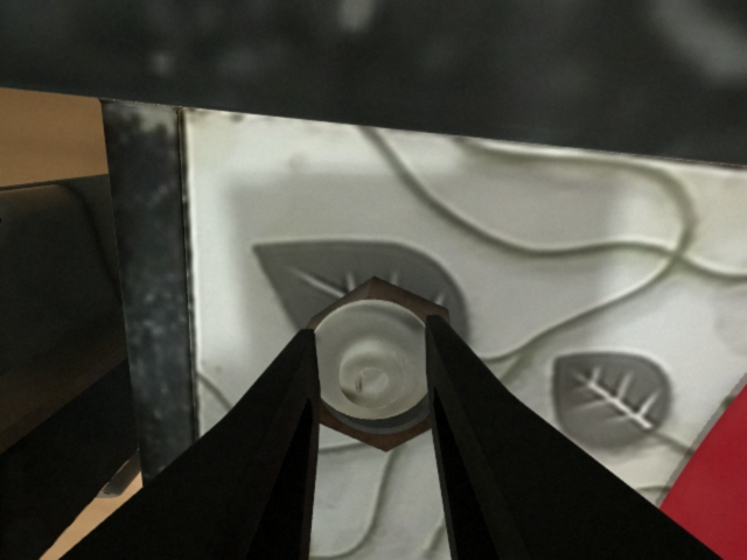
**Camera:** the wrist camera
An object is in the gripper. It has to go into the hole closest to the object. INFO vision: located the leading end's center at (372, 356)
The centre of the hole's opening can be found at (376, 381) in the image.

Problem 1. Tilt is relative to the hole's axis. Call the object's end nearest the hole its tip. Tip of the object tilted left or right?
Left

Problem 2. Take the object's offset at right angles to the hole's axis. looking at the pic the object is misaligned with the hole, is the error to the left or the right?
to the left

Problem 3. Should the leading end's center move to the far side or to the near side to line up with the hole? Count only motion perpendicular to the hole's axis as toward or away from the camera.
Far side

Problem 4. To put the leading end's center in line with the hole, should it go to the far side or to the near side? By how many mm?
Far side, 14.1 mm

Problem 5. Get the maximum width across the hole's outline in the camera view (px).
114 px

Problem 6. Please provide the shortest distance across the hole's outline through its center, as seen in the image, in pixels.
97 px

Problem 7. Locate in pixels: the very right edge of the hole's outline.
(433, 392)

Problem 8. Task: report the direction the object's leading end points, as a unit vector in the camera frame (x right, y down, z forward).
[0.01, -0.32, 0.95]

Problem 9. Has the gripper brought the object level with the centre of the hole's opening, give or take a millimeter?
No

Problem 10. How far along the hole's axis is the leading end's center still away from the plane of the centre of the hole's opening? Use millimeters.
11.8 mm

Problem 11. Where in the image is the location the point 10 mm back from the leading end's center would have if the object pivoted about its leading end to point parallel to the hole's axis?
(366, 379)

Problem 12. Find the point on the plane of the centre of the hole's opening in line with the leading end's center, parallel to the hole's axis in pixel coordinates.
(376, 334)
